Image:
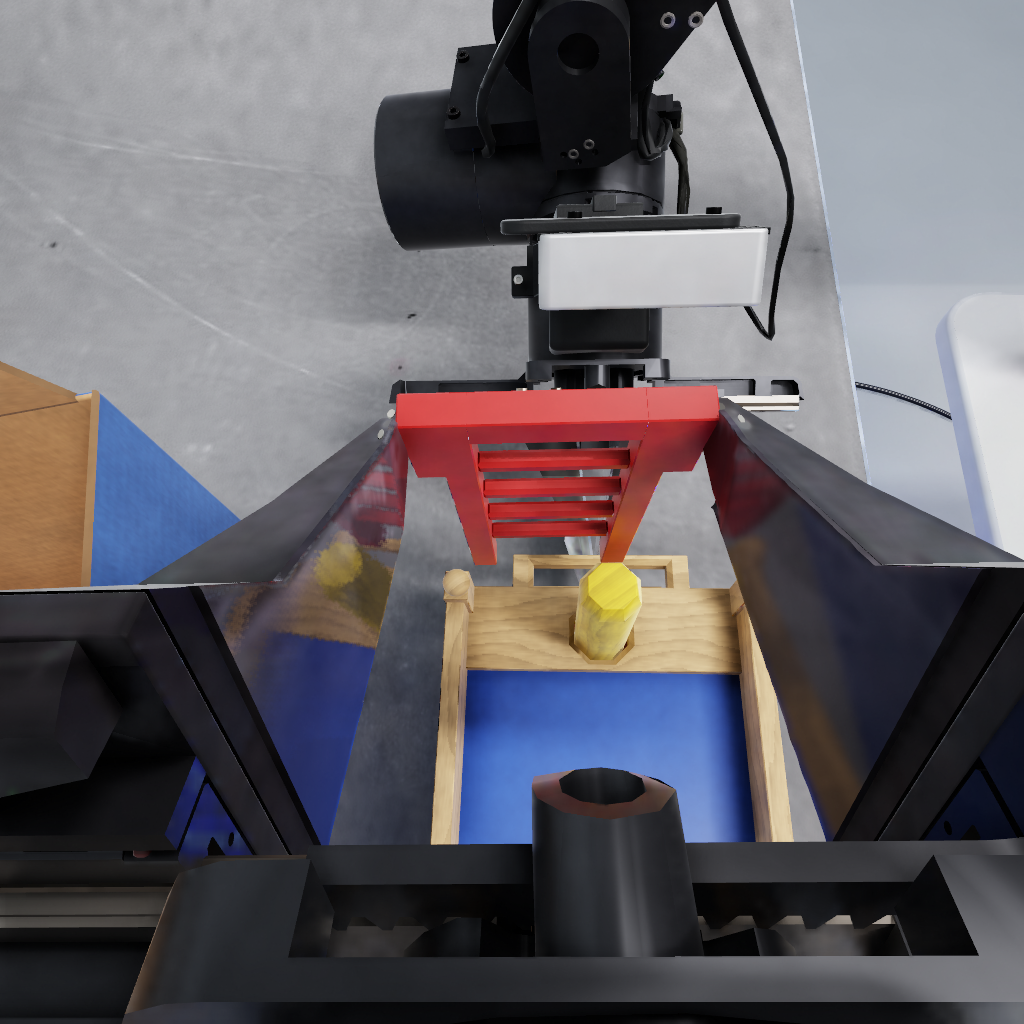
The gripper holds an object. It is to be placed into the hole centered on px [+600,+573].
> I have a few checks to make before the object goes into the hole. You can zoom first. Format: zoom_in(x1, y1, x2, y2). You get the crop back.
zoom_in(310, 220, 760, 670)
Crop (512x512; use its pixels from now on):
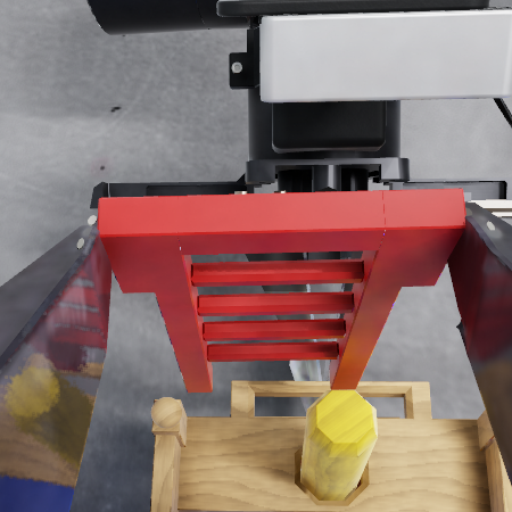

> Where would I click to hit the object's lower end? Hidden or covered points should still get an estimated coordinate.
(270, 383)

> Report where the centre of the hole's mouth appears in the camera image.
(330, 402)

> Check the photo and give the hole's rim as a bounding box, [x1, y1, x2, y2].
[249, 386, 410, 418]

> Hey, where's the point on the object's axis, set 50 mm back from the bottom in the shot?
(274, 322)

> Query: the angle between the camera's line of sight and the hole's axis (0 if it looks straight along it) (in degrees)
18 degrees

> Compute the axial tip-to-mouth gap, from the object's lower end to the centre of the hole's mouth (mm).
27 mm

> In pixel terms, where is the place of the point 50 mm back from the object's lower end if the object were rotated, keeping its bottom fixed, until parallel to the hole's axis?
(268, 308)

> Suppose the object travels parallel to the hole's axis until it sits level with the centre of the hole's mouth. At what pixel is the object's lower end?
(271, 412)

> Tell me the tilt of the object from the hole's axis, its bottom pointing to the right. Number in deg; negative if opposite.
-2

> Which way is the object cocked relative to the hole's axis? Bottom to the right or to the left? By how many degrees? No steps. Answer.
Left, 2 degrees

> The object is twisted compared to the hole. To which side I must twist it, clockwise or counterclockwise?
Clockwise

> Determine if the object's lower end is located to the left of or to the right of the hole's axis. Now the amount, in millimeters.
Left, 18 mm

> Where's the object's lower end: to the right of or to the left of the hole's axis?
Left

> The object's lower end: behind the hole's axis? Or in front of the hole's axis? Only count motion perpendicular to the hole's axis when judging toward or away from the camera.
In front

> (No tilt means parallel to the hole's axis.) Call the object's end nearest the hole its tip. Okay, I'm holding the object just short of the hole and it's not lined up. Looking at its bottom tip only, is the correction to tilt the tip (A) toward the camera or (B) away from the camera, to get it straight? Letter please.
A

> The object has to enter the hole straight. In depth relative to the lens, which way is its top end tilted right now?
Toward the lens
